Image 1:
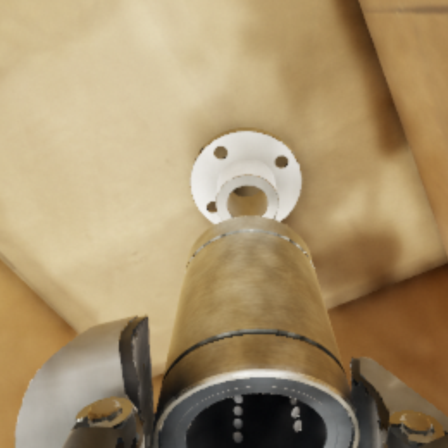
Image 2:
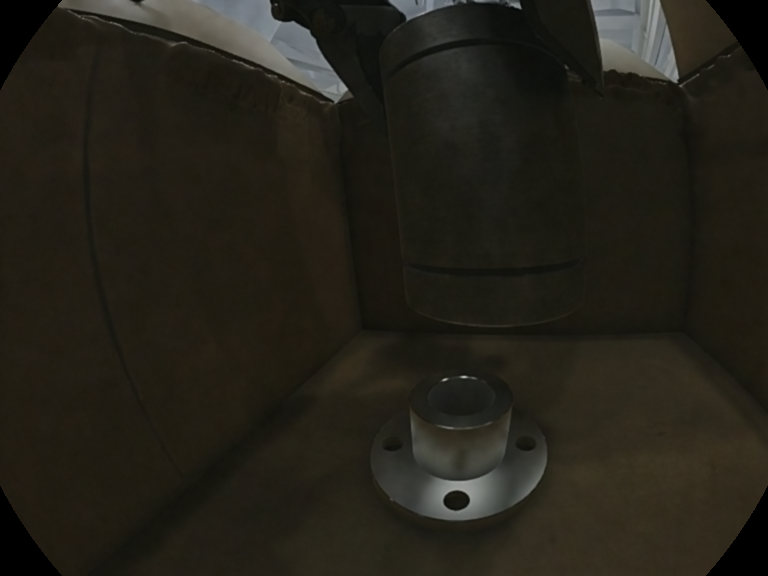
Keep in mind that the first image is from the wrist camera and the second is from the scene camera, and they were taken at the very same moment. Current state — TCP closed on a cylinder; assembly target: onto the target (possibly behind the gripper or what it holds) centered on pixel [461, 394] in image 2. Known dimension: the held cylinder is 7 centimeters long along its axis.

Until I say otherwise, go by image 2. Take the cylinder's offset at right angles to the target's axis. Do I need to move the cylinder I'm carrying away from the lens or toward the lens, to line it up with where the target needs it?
I need to move it toward the lens.
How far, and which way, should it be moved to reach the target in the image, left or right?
9.0 mm left
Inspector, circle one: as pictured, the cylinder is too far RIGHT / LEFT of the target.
Right
